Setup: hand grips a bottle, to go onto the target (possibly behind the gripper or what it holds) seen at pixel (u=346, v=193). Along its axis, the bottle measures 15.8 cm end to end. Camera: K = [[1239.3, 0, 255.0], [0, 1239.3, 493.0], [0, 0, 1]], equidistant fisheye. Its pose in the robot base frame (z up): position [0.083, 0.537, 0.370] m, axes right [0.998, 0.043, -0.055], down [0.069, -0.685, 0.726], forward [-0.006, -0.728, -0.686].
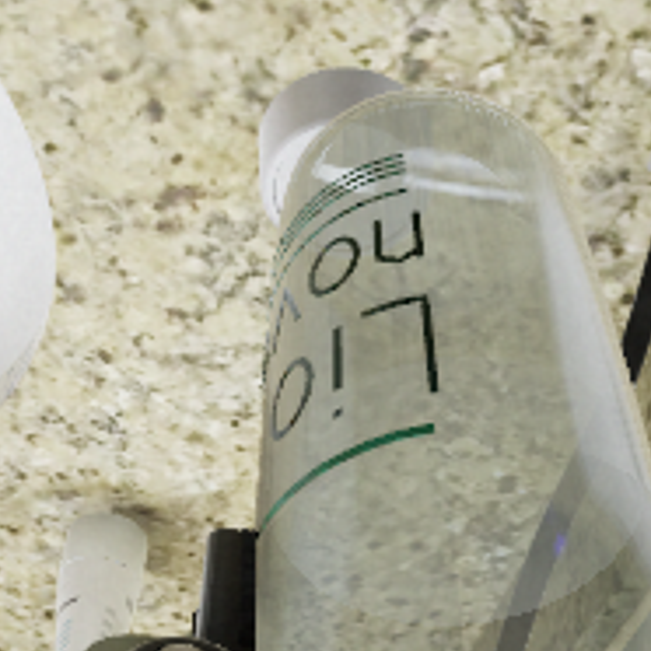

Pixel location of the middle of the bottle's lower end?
(425, 210)
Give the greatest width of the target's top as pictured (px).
167 px
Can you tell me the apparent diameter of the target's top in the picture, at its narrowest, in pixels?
137 px
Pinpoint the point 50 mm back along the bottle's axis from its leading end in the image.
(445, 373)
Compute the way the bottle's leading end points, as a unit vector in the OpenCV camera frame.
[0.04, -0.71, 0.71]
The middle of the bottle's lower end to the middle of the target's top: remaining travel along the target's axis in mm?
5.8 mm
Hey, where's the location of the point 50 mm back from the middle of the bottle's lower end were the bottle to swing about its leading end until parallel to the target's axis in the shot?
(441, 379)
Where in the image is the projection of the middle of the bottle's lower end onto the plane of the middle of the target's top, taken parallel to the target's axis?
(424, 193)
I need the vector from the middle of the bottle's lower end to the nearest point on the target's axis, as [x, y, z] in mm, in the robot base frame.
[-15.2, -1.4, 0.0]
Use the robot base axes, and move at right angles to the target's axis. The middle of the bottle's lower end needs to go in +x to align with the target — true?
No
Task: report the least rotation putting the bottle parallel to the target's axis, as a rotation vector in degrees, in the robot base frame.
[2, -1, 0]
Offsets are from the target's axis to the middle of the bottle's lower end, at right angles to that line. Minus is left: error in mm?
15.2 mm
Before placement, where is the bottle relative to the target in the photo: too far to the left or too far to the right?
It's too far to the right.
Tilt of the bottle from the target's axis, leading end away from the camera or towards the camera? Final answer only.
Away
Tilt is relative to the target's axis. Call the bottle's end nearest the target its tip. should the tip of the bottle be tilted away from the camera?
no
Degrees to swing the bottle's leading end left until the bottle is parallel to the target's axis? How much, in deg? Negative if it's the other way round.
-1
